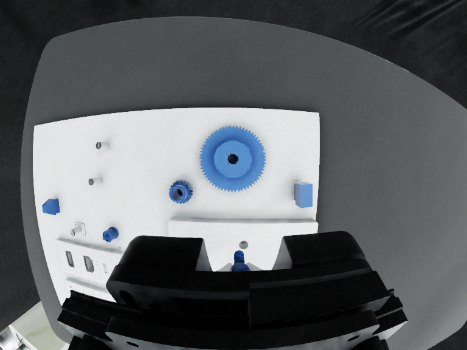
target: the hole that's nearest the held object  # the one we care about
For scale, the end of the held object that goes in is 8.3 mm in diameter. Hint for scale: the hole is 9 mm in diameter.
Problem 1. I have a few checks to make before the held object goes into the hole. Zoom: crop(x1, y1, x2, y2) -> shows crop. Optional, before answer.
crop(180, 200, 280, 300)
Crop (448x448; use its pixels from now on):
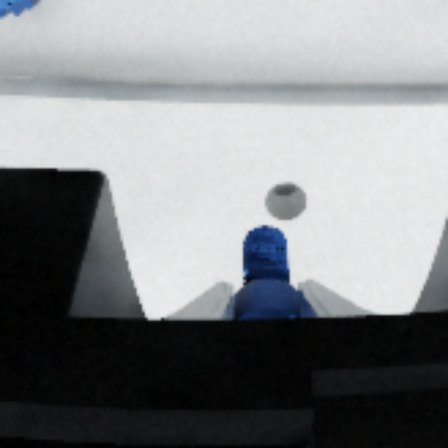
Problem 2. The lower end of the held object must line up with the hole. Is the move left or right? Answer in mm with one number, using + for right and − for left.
+4.9
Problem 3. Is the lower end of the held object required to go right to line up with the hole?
Yes
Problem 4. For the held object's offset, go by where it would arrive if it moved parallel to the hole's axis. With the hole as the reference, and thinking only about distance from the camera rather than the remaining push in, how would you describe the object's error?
Closer to the camera than the target
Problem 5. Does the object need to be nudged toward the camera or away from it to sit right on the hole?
Away from it
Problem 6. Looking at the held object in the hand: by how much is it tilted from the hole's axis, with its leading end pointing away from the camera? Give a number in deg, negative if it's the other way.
-9
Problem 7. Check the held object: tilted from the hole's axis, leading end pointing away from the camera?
No
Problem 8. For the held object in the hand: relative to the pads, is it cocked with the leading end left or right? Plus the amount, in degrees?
0°
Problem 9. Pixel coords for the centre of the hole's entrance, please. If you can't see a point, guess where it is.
(285, 201)
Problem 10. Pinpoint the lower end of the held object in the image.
(264, 241)
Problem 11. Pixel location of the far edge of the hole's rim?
(287, 220)
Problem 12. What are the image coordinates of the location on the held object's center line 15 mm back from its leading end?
(266, 288)
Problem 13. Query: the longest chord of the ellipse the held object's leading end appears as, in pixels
44
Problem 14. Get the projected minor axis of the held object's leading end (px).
34
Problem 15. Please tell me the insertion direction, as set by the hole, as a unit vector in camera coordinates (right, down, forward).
[0.01, -0.07, 1.00]
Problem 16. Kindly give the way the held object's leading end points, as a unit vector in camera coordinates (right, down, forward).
[0.00, -0.23, 0.97]
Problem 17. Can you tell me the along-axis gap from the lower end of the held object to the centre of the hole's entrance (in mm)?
26.6
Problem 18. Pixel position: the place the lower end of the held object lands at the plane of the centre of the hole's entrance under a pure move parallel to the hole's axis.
(262, 189)
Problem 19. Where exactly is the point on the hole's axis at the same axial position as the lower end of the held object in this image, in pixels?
(291, 254)
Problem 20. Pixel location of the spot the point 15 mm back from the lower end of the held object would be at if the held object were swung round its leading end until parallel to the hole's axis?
(266, 276)
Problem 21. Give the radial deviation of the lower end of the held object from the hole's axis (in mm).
5.9
